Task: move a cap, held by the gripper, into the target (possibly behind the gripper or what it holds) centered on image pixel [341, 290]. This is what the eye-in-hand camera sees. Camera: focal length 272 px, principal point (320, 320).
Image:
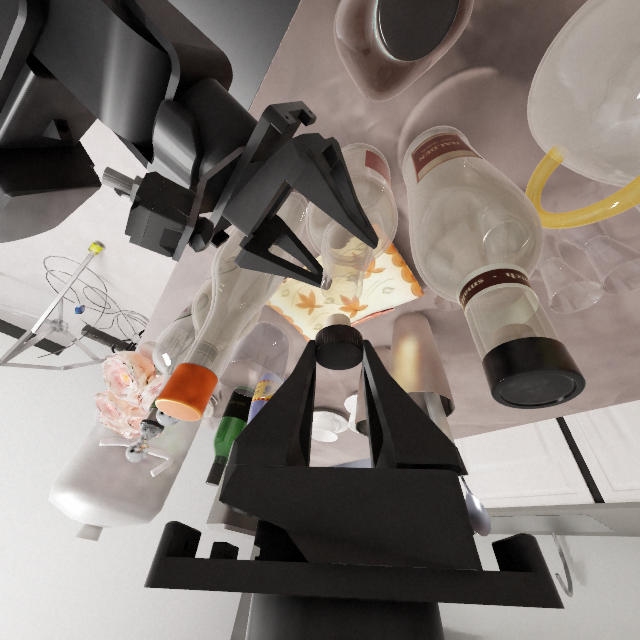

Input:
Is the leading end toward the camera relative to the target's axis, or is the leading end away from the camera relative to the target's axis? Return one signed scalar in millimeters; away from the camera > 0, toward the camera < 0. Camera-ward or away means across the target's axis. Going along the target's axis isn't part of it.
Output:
-3
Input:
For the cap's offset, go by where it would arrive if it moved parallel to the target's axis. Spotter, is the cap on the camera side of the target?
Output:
Yes
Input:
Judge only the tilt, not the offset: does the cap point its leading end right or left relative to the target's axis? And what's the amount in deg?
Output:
7° left
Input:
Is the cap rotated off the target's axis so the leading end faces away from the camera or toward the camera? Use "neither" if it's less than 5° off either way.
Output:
neither
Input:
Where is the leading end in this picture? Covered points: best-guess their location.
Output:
(338, 321)
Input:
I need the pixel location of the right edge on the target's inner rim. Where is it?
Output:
(357, 292)
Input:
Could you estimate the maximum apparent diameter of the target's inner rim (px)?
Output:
32
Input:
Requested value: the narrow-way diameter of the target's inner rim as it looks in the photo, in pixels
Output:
25
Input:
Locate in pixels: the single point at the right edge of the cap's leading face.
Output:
(350, 321)
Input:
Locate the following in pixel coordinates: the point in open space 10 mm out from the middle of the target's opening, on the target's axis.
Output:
(339, 299)
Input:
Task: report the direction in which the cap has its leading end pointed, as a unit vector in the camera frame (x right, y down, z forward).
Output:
[0.03, -0.73, 0.68]
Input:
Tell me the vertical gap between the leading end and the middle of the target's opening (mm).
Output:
33
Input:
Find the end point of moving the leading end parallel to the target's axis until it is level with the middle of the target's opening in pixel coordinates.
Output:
(342, 287)
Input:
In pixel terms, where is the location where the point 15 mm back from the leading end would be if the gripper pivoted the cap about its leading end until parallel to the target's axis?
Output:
(335, 339)
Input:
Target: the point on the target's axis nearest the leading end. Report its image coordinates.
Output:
(336, 324)
